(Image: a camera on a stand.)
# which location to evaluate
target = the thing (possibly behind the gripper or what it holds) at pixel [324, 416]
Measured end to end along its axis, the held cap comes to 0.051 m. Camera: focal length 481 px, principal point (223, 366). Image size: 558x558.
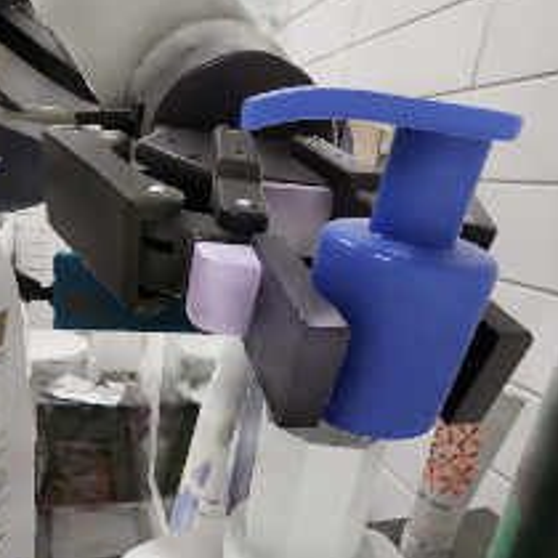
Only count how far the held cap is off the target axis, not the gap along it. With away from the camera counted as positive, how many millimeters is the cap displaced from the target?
5 mm
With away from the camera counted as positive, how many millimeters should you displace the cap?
-5 mm
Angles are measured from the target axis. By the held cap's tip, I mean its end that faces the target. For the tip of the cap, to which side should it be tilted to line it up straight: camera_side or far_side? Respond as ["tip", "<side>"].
["tip", "camera_side"]
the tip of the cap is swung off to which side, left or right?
left
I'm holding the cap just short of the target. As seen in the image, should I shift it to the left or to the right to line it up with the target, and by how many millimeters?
To the left, 6 mm
